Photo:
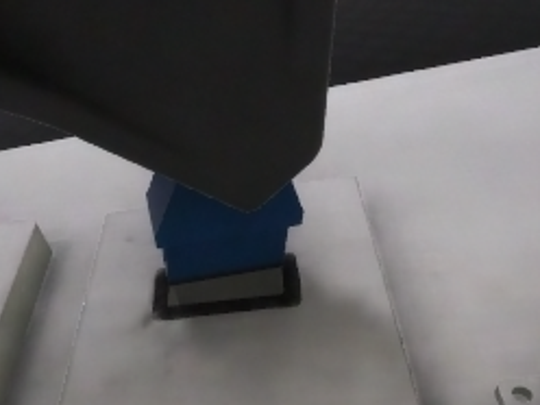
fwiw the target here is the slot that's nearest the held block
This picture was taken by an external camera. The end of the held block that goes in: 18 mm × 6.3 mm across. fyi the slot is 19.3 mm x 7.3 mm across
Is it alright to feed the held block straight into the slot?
No. Swing the held block's top 9° to the left and 6° further from the camera, pivoting on its leading end. Roll it 13° clockwise, as seen from its top. Move the held block 0.5 mm to the left. Then guide it straight in.

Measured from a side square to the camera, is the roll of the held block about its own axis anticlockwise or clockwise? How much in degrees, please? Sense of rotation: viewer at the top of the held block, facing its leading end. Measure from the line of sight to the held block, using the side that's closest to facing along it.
Anticlockwise, 14°

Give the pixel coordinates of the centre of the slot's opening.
[223, 284]

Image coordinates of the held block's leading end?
[221, 261]

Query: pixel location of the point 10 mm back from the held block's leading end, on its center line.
[222, 214]

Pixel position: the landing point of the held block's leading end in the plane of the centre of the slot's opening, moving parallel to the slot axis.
[226, 281]

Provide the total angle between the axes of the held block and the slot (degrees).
11°
